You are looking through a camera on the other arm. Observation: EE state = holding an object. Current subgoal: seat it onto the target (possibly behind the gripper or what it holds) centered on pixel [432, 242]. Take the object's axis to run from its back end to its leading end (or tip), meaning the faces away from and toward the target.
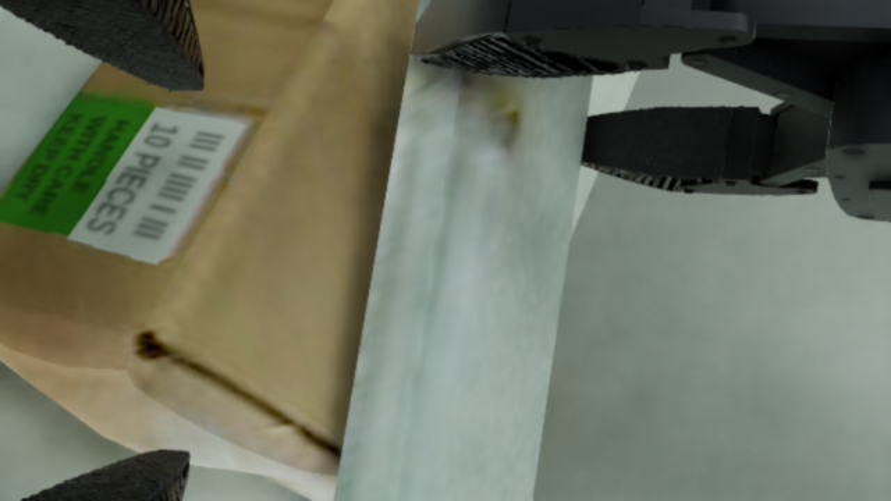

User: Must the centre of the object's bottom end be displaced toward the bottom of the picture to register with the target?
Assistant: no
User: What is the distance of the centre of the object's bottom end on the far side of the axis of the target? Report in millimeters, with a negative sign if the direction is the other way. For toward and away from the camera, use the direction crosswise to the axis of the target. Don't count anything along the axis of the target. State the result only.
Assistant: -16.8
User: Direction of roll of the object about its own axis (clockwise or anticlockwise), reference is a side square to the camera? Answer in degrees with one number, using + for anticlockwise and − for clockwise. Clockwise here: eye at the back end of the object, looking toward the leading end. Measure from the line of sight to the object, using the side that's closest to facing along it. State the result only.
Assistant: -7
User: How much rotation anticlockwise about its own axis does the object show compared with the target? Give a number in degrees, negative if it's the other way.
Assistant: 24
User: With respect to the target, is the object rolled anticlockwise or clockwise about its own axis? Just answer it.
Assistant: anticlockwise
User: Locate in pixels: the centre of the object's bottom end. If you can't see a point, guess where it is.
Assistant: (457, 254)
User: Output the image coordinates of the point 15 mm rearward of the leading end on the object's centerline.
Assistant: (494, 258)
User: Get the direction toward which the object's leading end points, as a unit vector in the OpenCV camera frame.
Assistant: [-0.82, -0.08, 0.56]
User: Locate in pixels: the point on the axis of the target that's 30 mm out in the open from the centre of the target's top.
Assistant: (499, 240)
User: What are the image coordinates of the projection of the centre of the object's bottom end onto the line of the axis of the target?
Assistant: (482, 240)
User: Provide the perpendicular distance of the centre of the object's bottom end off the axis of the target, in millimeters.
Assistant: 17.5
